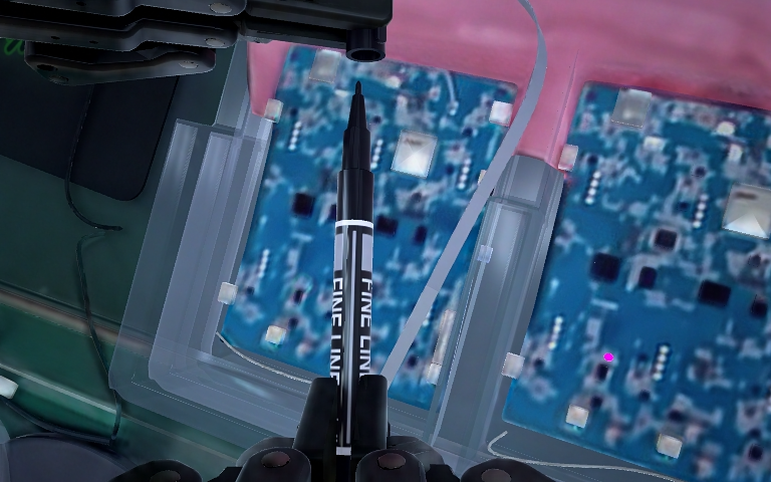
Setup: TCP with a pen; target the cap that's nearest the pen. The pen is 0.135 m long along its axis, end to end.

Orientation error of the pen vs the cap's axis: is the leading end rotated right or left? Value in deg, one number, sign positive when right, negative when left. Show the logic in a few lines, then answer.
Leading end at (358, 81)
50 mm back along its center line: (353, 261)
If it were straight, that would be at (354, 264)
The difference has a component of 1.5 px left
At about 3.82 px/mm, that's 1.5 / 3.82 = 0.4 mm
Its rear end leans asin(0.4 / 50) = 0° that way
=> 0
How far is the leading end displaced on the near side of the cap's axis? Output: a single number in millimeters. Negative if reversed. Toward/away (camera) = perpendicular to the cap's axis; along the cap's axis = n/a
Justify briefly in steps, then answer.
Leading end at (358, 81), cap at (365, 55)
Gap along the axis ≈ 7.5 mm
Pushed straight in, it lands at (359, 54)
Its miss has a component of 0.2 px to the near side
Scale that way ≈ 1.35 px/mm
Offset = 0.2 / 1.35 = 0.1 mm
=> +0.1
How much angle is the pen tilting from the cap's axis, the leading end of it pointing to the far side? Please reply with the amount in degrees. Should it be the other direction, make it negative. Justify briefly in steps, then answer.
If it were straight, the pen would be seen about 71° from end-on
It's seen about 65° from end-on
Its rear end leans 71 - 65 = 6° to the near side, so its leading end points to the far side
=> +6
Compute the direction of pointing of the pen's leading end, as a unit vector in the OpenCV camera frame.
[0.02, -0.98, 0.19]
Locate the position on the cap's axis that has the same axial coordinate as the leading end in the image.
(365, 81)
